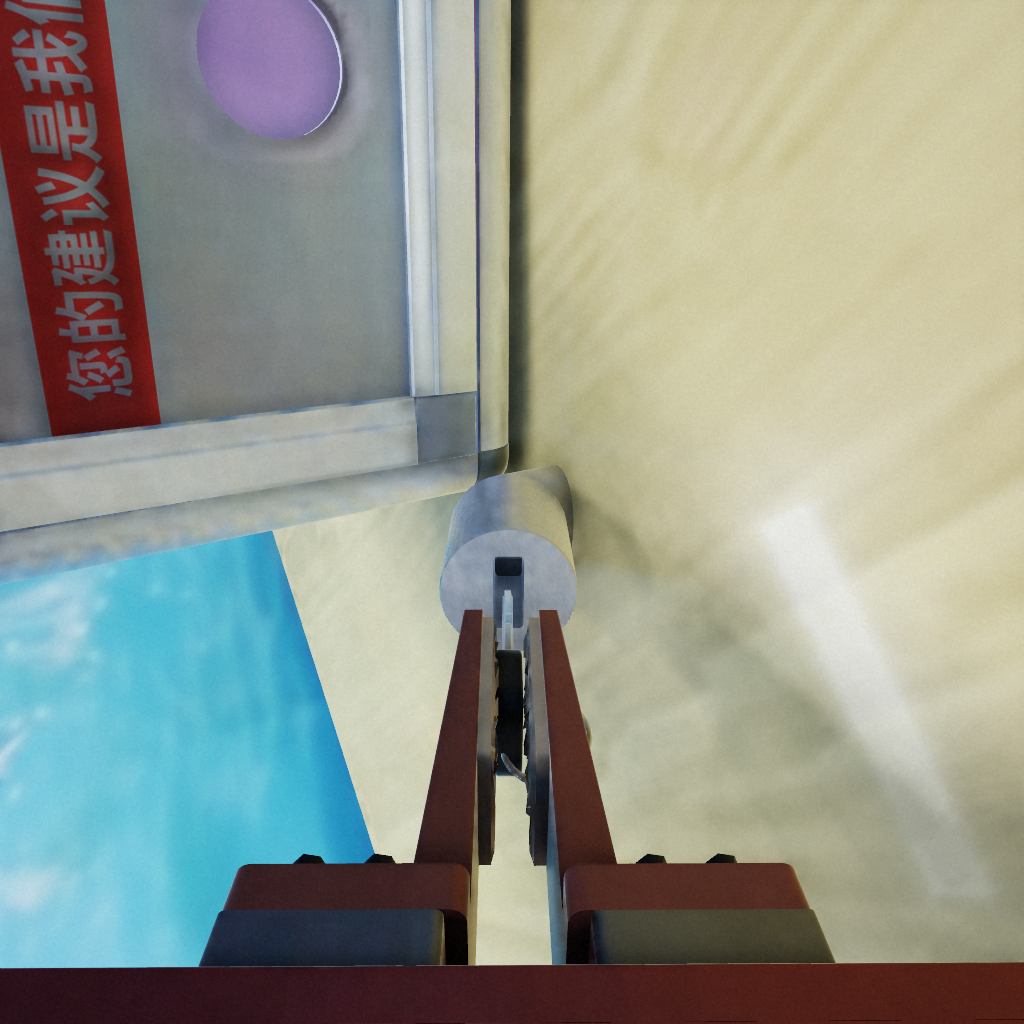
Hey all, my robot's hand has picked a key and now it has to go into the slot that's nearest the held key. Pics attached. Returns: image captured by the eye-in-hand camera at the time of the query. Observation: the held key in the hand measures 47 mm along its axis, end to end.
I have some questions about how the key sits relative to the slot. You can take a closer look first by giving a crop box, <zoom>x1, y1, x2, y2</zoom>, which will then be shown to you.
<zoom>330, 490, 670, 830</zoom>
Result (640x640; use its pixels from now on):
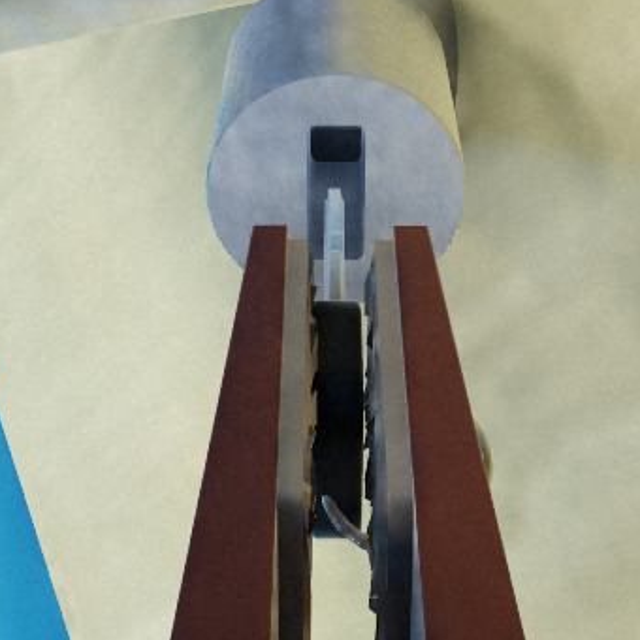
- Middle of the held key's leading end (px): (334, 190)
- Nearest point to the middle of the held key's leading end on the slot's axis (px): (336, 195)
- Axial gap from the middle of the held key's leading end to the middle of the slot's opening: 0.3 mm
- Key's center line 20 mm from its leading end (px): (335, 310)

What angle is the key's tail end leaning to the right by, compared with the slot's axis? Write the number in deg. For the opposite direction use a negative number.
0
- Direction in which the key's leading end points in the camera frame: [-0.01, -0.55, 0.83]
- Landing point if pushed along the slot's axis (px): (334, 189)

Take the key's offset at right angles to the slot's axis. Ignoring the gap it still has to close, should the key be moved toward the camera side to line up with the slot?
No

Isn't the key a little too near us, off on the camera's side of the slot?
Yes
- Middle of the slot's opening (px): (336, 193)

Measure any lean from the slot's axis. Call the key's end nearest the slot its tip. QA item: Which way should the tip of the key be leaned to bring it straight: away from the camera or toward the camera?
The tip should be leaned 13° away from the camera.
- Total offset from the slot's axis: 0.7 mm
